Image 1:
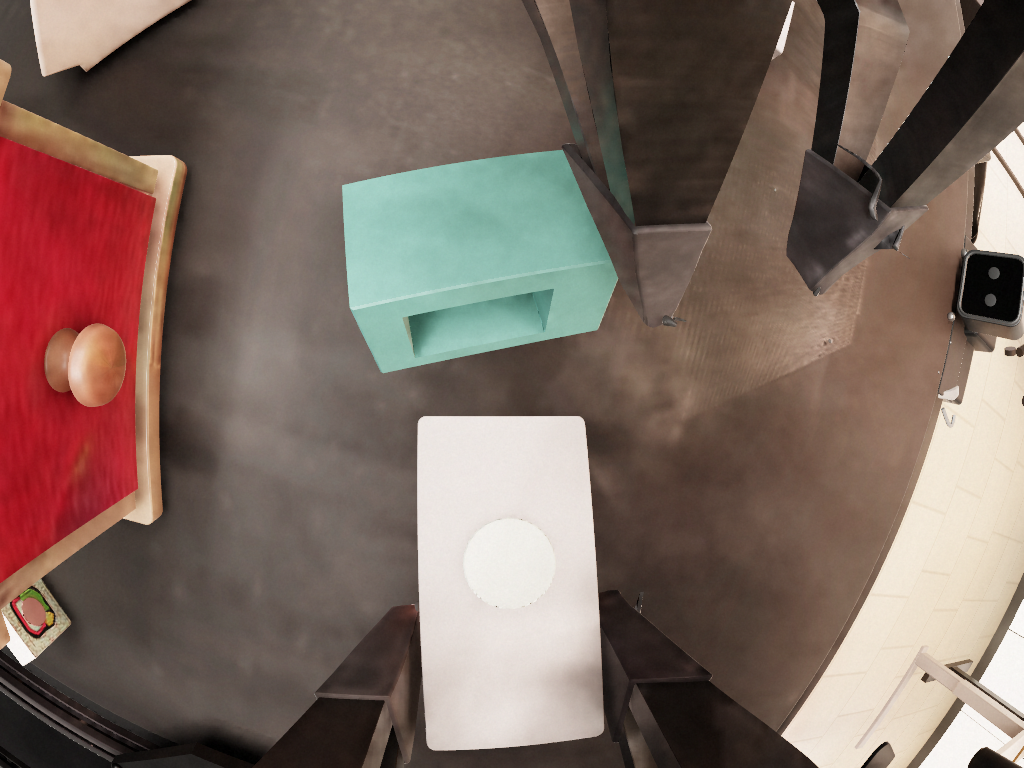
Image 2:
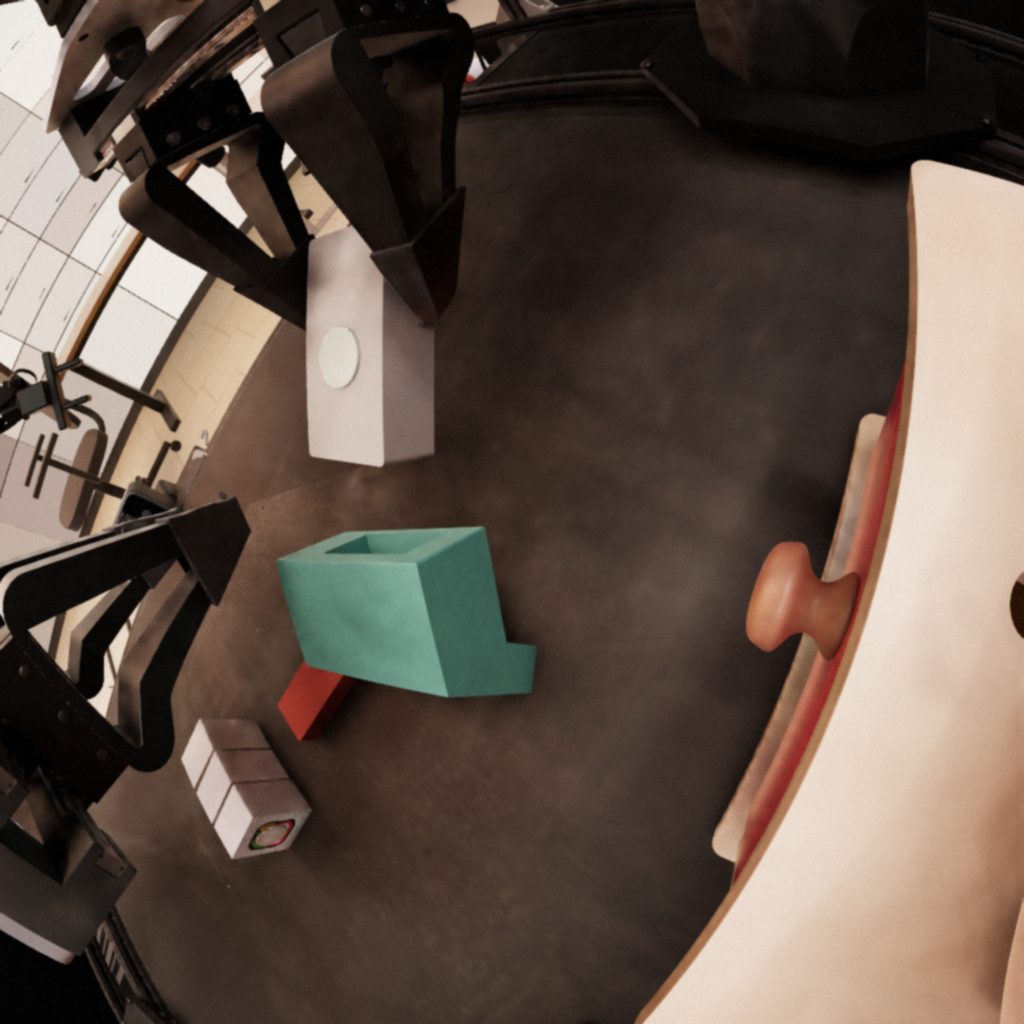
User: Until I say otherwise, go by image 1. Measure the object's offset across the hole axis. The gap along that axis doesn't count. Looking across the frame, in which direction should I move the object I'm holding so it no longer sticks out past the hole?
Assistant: To the right.
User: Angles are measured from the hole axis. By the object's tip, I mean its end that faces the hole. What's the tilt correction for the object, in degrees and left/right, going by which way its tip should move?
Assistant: 11.2° left
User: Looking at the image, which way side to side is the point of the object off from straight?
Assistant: Right
